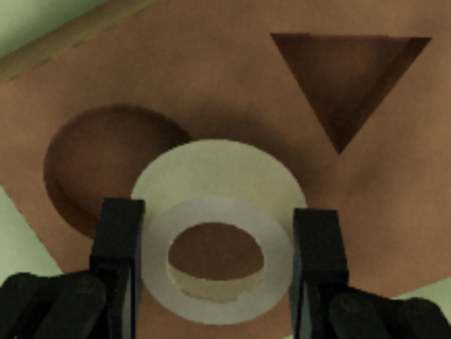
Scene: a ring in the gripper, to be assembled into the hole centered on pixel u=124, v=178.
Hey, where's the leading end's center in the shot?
(216, 216)
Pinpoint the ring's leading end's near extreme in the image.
(229, 139)
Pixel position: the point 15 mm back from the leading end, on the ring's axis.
(215, 261)
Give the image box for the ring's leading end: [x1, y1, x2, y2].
[129, 138, 307, 288]
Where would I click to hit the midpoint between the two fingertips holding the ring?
(216, 246)
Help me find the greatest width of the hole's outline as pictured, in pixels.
165 px
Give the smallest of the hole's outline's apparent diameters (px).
141 px
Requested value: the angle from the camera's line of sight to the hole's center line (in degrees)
31.5°
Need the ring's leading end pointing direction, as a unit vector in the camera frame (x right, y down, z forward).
[0.13, -0.43, 0.90]
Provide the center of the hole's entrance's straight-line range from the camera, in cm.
20.9 cm
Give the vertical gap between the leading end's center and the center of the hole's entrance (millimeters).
19.7 mm
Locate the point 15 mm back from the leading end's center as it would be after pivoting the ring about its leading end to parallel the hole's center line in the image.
(214, 260)
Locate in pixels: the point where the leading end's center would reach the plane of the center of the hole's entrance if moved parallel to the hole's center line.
(219, 167)
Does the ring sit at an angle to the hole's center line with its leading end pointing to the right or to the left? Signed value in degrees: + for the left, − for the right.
0.6
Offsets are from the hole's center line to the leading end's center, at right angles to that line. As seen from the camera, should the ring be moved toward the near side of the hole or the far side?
far
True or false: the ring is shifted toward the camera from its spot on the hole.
True
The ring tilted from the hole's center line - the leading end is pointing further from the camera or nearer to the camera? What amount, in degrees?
Nearer, 0.2°
